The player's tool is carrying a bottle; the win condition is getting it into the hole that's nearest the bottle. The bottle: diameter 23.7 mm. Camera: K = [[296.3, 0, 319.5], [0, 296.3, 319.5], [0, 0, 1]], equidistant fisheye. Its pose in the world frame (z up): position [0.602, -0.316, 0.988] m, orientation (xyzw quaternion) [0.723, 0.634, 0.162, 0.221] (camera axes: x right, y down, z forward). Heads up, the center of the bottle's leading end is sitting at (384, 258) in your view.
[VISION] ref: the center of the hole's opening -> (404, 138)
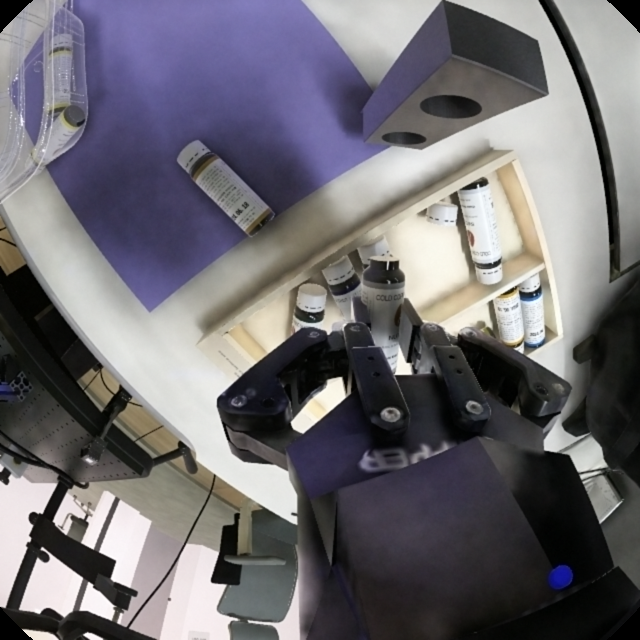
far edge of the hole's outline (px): (403, 144)
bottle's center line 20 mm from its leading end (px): (382, 293)
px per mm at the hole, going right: 1.8
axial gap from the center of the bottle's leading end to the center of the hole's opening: 67 mm
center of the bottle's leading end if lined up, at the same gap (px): (401, 258)
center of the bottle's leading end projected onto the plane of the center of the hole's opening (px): (386, 135)
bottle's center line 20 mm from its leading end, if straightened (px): (382, 294)
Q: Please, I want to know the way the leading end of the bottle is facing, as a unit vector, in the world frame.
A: [-0.98, 0.12, -0.16]
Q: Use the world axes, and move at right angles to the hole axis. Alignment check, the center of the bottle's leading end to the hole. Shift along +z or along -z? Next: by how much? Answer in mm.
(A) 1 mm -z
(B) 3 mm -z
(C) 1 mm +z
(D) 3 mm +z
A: B
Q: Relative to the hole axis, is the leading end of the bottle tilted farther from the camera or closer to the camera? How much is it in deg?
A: 4 degrees closer
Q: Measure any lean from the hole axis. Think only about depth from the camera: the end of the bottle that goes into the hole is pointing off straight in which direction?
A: Toward the camera
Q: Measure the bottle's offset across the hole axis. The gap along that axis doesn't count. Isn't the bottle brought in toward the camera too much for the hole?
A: Yes
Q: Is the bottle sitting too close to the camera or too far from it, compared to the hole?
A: Too close
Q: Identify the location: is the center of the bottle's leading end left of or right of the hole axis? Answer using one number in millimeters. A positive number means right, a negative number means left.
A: -9
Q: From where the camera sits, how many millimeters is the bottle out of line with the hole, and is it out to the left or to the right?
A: 9 mm, to the left
